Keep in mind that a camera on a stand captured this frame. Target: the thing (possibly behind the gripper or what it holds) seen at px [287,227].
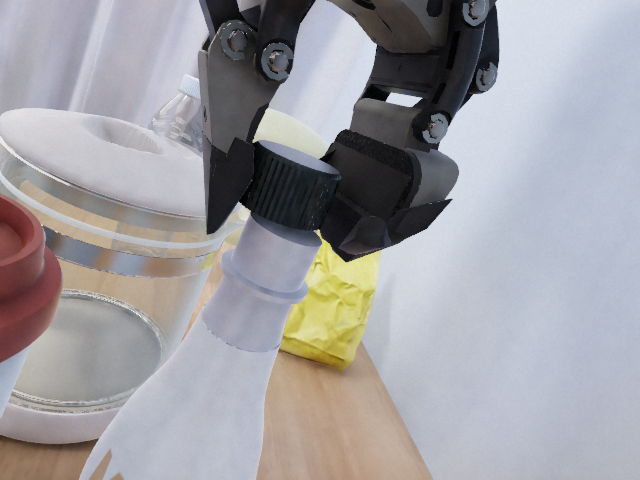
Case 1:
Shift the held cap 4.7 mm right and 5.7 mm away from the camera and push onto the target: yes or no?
No. That move goes the wrong way. Swing the held cap's upper end 3 deg right, pivoting on its lower end. Shift the held cap 4.7 mm right and 5.7 mm towards the camera. Then slide it straight on.
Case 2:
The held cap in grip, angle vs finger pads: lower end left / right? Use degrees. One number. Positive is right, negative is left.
0
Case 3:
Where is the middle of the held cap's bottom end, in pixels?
[279, 209]
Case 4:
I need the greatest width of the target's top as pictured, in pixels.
78 px
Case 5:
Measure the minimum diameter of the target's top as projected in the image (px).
22 px
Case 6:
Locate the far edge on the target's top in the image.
[290, 217]
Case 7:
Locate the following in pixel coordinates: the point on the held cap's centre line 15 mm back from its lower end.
[294, 169]
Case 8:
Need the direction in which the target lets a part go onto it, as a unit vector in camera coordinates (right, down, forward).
[-0.42, 0.86, 0.27]
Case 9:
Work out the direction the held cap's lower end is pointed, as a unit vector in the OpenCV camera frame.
[-0.37, 0.88, 0.30]
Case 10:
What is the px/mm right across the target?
3.0
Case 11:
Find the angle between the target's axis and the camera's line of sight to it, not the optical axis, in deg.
74 deg
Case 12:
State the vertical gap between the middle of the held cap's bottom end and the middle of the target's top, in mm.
2.8 mm
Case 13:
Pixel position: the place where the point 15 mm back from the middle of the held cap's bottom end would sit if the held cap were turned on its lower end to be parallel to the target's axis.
[297, 170]
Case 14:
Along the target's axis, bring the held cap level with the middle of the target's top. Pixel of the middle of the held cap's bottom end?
[276, 217]
